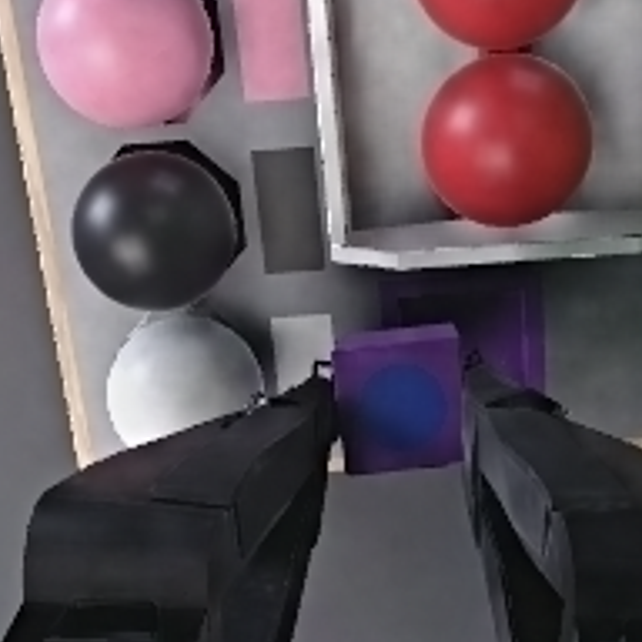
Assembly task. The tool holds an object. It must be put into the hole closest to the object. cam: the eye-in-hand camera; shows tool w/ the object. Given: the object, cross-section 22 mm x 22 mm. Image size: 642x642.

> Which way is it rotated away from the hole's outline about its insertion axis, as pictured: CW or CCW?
CCW
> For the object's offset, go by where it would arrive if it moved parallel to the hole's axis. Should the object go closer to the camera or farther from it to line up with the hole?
Closer
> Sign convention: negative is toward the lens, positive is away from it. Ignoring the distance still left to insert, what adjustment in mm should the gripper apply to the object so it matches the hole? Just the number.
-2.4
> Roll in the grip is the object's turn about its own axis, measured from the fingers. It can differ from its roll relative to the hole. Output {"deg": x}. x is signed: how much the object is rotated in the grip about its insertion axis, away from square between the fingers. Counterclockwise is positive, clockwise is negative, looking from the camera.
{"deg": 7}
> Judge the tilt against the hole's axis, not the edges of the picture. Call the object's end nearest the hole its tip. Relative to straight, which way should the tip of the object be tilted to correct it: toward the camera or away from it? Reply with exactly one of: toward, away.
toward
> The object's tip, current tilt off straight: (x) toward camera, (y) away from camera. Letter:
y
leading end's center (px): (403, 385)
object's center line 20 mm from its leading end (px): (402, 405)
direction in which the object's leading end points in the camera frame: [0.03, -0.11, 0.99]
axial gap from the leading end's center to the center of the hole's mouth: 9.2 mm
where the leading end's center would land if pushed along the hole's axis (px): (403, 369)
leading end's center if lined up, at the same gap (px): (466, 368)
